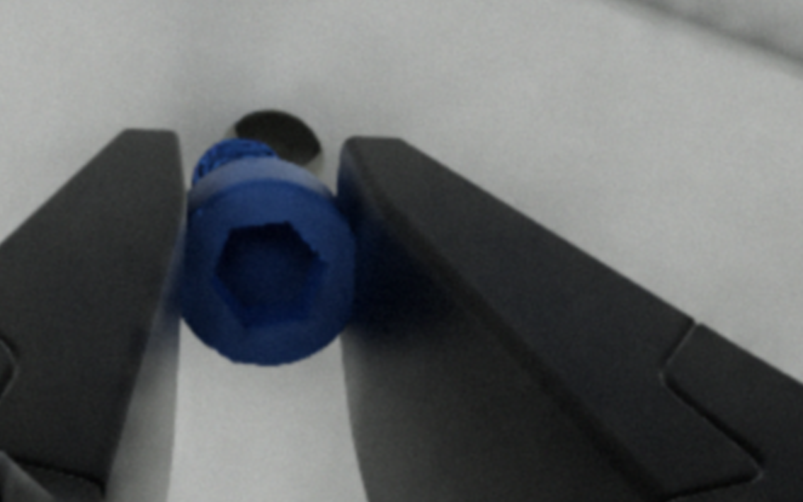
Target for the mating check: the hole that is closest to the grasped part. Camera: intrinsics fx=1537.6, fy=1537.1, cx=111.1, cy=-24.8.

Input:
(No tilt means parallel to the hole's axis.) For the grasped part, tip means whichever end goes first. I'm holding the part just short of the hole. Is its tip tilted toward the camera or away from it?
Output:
Away from the camera.

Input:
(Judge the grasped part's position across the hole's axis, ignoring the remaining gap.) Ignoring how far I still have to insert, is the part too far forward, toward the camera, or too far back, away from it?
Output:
It's too far back.

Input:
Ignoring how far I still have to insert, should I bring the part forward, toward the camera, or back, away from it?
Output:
I should bring it forward.

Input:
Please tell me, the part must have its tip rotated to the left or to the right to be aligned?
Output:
To the right.

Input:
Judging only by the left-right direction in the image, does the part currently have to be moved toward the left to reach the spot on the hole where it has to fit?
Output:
No
